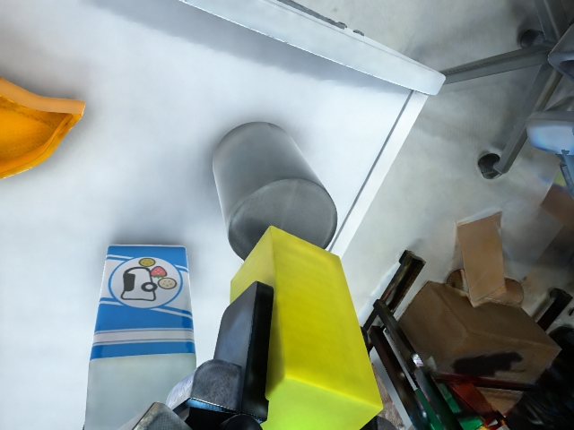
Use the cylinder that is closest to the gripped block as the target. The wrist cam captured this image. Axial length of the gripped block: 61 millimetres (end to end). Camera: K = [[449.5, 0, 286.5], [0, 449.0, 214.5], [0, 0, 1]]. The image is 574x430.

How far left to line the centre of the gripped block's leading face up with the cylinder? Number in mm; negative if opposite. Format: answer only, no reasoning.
-5.6
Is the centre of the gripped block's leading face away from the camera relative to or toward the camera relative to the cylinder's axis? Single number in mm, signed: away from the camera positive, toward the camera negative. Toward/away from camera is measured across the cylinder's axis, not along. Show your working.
Leading end at (284, 268), cylinder at (284, 228)
Gap along the axis ≈ 16.4 mm
Pushed straight on, it lands at (274, 243)
Its miss has a component of 10.1 px away from the camera
Scale that way ≈ 2.05 px/mm
Offset = 10.1 / 2.05 = 4.9 mm
Final answer: +4.9
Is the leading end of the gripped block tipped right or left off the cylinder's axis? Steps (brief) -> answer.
Leading end at (284, 268)
50 mm back along its center line: (299, 388)
If it were straight, that would be at (327, 381)
The difference has a component of 28.2 px left
At about 3.69 px/mm, that's 28.2 / 3.69 = 7.6 mm
Its back end leans asin(7.6 / 50) = 9° that way, so its leading end points right
Final answer: Right
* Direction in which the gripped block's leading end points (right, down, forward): [-0.09, -0.55, 0.83]
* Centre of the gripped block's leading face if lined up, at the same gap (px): (294, 253)
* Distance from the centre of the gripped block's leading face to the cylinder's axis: 7.4 mm
